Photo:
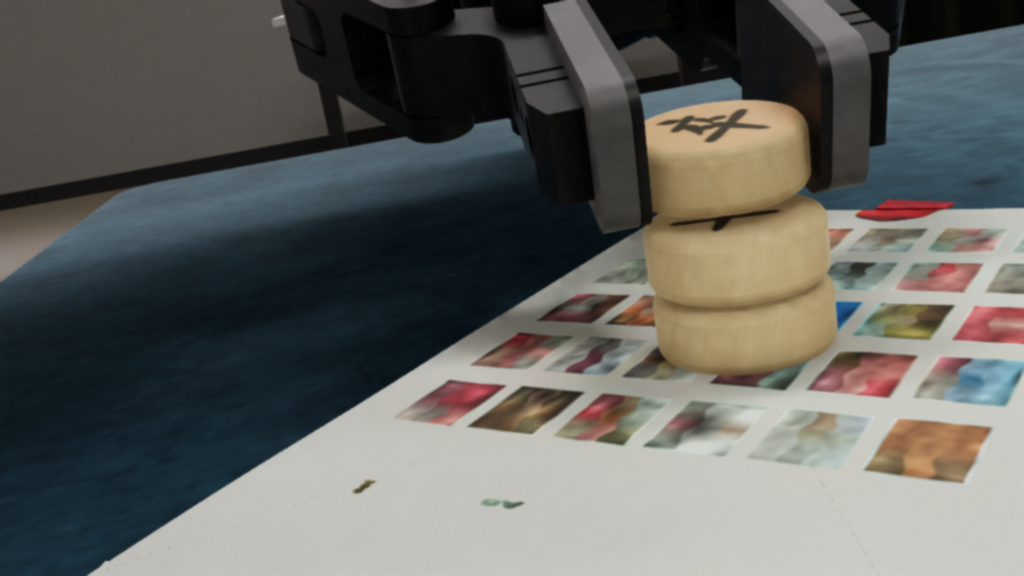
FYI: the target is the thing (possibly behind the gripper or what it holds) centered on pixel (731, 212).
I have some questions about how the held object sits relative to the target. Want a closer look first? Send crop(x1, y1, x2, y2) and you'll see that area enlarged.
crop(560, 0, 950, 390)
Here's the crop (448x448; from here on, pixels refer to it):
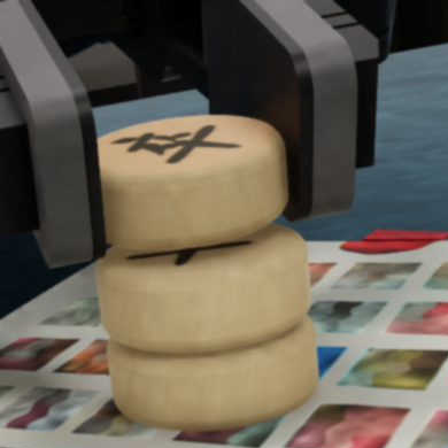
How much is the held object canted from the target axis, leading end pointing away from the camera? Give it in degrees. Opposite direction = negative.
6
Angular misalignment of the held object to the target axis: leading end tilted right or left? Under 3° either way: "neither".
neither
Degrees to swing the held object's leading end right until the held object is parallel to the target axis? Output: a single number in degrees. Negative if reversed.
1
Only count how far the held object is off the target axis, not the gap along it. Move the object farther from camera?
No
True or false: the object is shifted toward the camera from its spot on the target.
False
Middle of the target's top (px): [197, 244]
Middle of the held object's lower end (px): [183, 217]
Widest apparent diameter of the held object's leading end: 208 px
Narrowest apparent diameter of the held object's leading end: 67 px
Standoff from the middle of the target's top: 3 mm
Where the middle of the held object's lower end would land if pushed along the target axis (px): [186, 238]
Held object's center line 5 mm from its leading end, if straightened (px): [179, 177]
